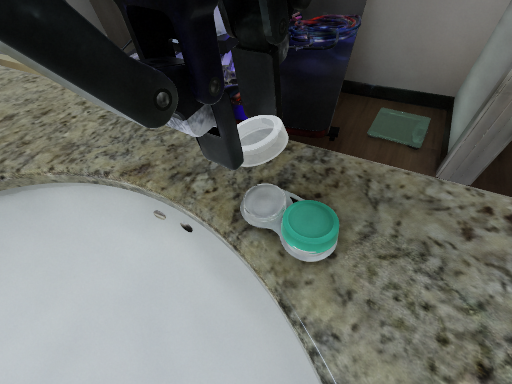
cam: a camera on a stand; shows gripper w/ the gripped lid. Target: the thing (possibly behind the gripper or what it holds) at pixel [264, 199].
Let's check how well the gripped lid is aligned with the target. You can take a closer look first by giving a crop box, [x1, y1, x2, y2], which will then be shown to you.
[200, 100, 360, 260]
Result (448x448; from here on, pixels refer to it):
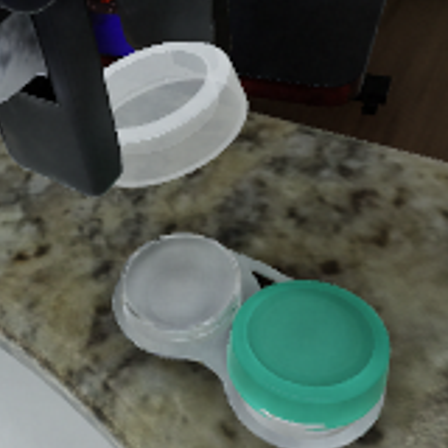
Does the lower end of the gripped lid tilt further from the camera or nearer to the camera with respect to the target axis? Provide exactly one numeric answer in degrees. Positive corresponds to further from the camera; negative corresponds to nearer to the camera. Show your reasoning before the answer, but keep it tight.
If it were straight, the gripped lid would be seen about 50° from end-on
It's seen about 57° from end-on
Its upper end leans 57 - 50 = 7° further from the camera, so its lower end points nearer to the camera
=> -7
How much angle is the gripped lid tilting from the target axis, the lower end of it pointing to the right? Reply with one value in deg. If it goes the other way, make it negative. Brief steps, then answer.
Lower end at [163, 128]
10 mm back along its center line: [144, 82]
If it were straight, that would be at [157, 83]
The difference has a component of 13.2 px to the left
At about 5.79 px/mm, that's 13.2 / 5.79 = 2.3 mm
Its upper end leans asin(2.3 / 10) = 13° that way, so its lower end points to the right
=> 13
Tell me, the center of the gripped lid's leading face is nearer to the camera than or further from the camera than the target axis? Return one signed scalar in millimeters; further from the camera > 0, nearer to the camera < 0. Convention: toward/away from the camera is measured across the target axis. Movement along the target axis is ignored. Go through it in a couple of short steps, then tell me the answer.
Lower end at [163, 128], target at [179, 279]
Gap along the axis ≈ 36.9 mm
Pushed straight on, it lands at [178, 254]
Its miss has a component of 24.7 px further from the camera
Scale that way ≈ 3.53 px/mm
Offset = 24.7 / 3.53 = 7.0 mm
=> 7.0
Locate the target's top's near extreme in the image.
[185, 331]
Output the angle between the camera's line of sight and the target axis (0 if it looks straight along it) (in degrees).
37°
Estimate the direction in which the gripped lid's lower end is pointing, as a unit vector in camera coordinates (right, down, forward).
[0.33, 0.66, 0.67]
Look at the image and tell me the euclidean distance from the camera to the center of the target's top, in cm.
14.8 cm
